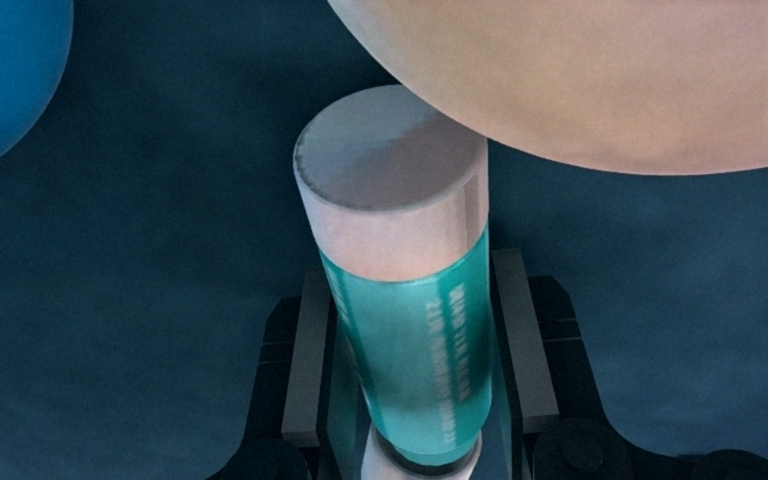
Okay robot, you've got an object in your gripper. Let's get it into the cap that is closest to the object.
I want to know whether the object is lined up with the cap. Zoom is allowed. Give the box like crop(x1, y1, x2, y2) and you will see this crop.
crop(310, 110, 680, 480)
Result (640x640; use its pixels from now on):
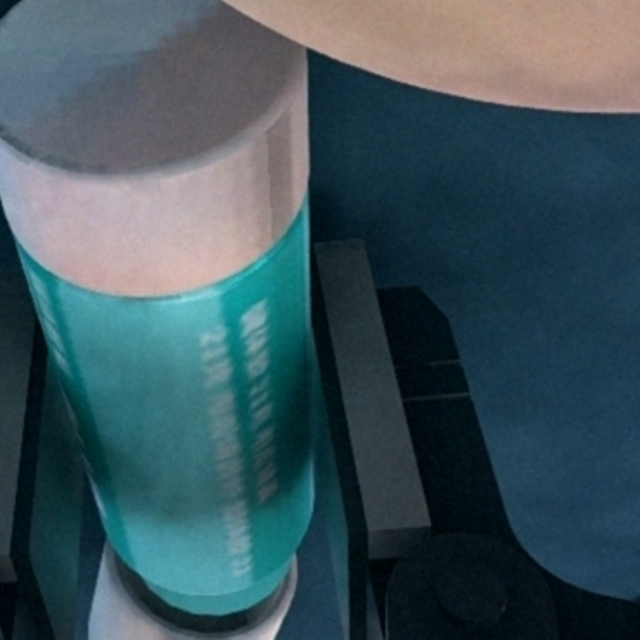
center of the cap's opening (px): [202, 553]
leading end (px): [212, 534]
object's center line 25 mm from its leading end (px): [195, 431]
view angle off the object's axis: 26°
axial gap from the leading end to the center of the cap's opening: 8.6 mm
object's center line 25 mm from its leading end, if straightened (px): [251, 419]
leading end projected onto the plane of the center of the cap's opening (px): [201, 568]

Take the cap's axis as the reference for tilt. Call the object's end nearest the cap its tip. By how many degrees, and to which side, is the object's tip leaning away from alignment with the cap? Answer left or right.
12 degrees, right

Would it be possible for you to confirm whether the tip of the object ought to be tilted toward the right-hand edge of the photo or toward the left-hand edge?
It ought to be tilted toward the left-hand edge.

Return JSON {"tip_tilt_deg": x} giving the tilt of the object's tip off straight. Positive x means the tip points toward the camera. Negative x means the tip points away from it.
{"tip_tilt_deg": -8}

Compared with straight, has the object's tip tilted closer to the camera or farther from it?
Farther from the camera.

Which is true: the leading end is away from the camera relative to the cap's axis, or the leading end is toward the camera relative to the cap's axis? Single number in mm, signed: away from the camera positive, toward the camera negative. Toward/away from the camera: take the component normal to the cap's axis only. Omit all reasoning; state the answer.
-2.2

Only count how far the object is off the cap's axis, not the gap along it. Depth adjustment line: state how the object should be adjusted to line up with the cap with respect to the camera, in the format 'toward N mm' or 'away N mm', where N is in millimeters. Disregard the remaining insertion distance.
away 2.2 mm
